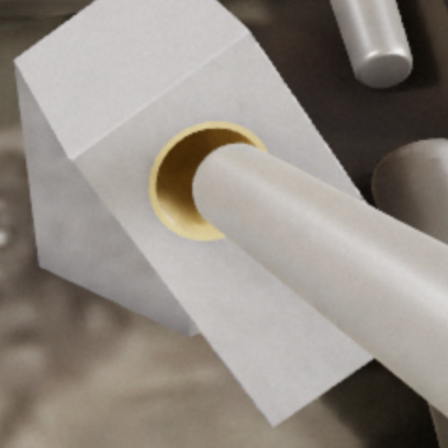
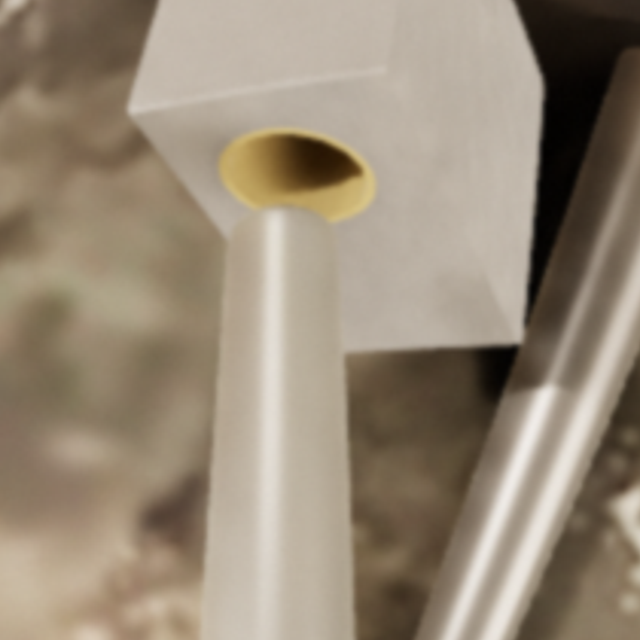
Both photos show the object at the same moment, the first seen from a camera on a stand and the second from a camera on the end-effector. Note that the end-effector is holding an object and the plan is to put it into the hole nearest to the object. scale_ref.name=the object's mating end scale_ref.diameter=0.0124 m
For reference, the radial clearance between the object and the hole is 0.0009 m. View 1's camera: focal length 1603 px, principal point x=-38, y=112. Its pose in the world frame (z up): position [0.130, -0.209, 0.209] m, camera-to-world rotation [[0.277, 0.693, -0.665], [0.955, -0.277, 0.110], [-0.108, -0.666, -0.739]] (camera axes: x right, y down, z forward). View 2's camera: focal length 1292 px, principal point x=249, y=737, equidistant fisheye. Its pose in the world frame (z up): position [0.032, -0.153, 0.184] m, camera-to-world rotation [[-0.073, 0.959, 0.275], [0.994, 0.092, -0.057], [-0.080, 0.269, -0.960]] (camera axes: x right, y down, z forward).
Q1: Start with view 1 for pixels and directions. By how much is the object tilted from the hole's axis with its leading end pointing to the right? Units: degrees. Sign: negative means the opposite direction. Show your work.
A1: Leading end at x=229, y=183
30 mm back along its center line: x=353, y=264
If it were straight, that would be at x=315, y=289
The difference has a component of 38.2 px to the right
At about 9.56 px/mm, that's 38.2 / 9.56 = 4.0 mm
Its back end leans asin(4.0 / 30) = 8° that way, so its leading end points to the left
Answer: -8
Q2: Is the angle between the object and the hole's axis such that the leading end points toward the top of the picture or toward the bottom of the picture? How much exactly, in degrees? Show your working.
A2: Leading end at x=229, y=183
30 mm back along its center line: x=353, y=264
If it were straight, that would be at x=315, y=289
The difference has a component of 21.8 px toward the top of the picture
At about 9.1 px/mm, that's 21.8 / 9.1 = 2.4 mm
Its back end leans asin(2.4 / 30) = 5° that way, so its leading end points toward the bottom of the picture
Answer: down, 5 degrees
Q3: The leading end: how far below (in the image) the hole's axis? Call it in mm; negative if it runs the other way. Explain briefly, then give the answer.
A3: Leading end at x=229, y=183, hole at x=211, y=181
Gap along the axis ≈ 9.5 mm
Pushed straight in, it lands at x=207, y=155
Its miss has a component of 26.2 px toward the top of the picture
Scale that way ≈ 7.54 px/mm
Offset = 26.2 / 7.54 = 3.5 mm
Answer: -3.5
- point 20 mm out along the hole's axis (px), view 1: x=259, y=244
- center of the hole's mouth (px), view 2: x=297, y=177
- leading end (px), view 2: x=283, y=233
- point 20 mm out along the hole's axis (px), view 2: x=264, y=344
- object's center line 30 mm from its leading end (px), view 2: x=279, y=516
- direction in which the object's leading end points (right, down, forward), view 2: [0.02, -0.97, 0.26]
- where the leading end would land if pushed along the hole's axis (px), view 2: x=298, y=157
